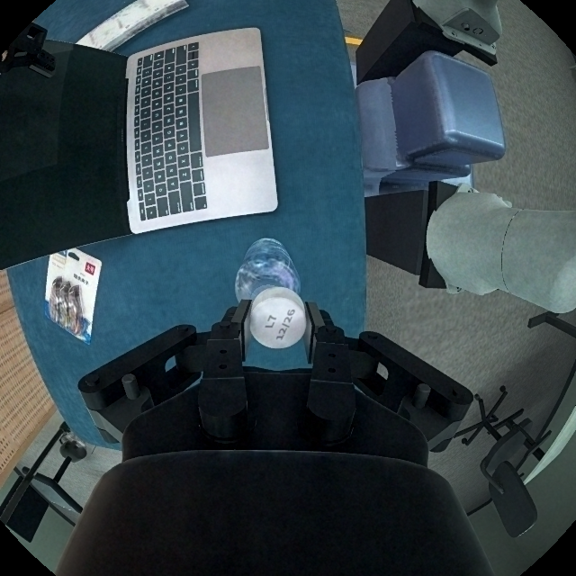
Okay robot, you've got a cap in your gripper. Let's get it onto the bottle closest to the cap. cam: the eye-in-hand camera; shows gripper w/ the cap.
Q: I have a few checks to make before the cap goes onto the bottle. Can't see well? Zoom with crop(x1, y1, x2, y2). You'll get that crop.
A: crop(240, 240, 350, 350)
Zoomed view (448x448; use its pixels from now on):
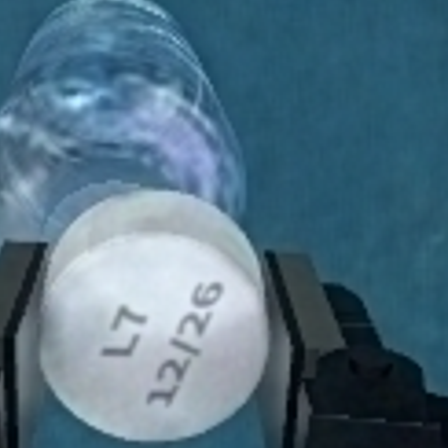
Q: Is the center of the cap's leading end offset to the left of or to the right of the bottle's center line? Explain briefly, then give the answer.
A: Leading end at (154, 291), bottle at (113, 251)
Gap along the axis ≈ 31.4 mm
Pushed straight on, it lands at (144, 227)
Its miss has a component of 33.4 px to the right
Scale that way ≈ 5.62 px/mm
Offset = 33.4 / 5.62 = 5.9 mm
Answer: Right
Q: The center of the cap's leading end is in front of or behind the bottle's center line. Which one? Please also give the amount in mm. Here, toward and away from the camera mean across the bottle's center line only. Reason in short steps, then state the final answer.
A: Leading end at (154, 291), bottle at (113, 251)
Gap along the axis ≈ 31.4 mm
Pushed straight on, it lands at (144, 227)
Its miss has a component of 21.7 px toward the viewer
Scale that way ≈ 5.33 px/mm
Offset = 21.7 / 5.33 = 4.1 mm
Answer: In front, 4.1 mm
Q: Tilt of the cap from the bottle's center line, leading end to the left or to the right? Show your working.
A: Leading end at (154, 291)
10 mm back along its center line: (153, 320)
If it were straight, that would be at (158, 317)
The difference has a component of 4.3 px to the left
At about 7.15 px/mm, that's 4.3 / 7.15 = 0.6 mm
Its back end leans asin(0.6 / 10) = 3° that way, so its leading end points to the right
Answer: Right
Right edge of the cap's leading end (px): (261, 282)
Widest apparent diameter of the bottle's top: 147 px
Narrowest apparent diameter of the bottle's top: 135 px
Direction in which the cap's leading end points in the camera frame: [-0.03, -0.31, 0.95]
